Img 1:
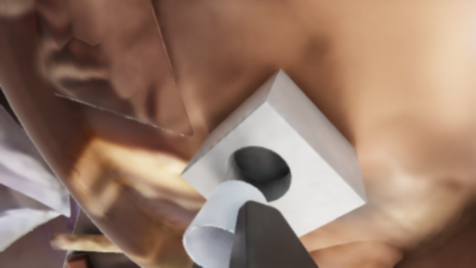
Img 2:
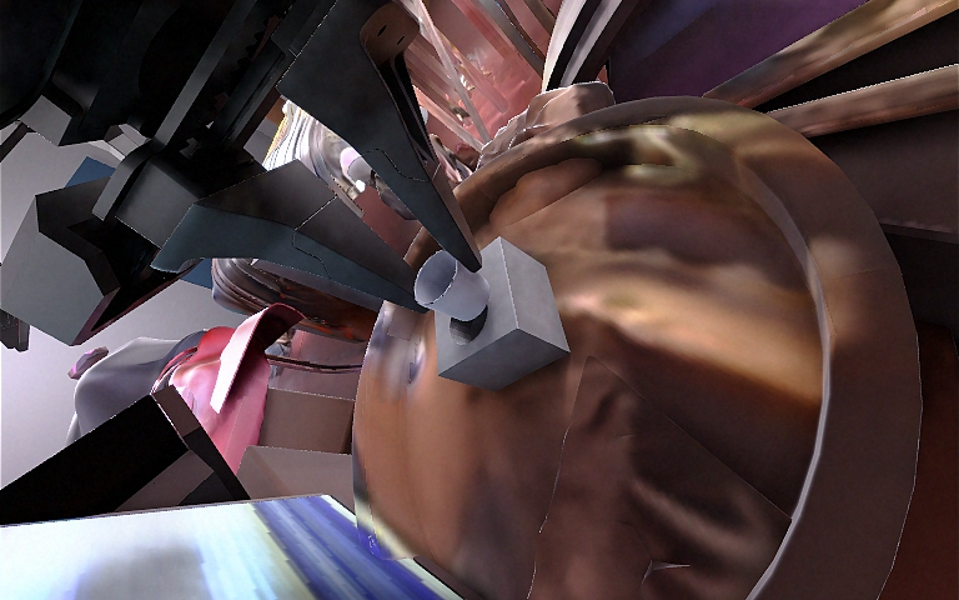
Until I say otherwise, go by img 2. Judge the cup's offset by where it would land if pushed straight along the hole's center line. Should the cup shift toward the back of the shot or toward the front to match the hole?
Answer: Toward the back

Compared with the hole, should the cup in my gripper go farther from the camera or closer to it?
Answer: It should go farther from the camera.

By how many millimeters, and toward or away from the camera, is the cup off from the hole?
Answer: 4 mm toward the camera.

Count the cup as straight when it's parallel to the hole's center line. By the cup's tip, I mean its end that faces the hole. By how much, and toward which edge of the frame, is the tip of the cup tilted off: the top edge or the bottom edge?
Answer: 4° toward the bottom edge

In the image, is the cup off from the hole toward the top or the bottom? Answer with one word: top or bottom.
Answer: top

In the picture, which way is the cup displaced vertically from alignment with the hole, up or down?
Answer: Up

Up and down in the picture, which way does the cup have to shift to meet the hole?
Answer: Down

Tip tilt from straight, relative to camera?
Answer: 3° away from the camera.

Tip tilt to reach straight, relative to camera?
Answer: 3° toward the camera.

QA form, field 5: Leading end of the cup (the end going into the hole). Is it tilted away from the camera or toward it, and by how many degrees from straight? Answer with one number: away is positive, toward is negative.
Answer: 3°
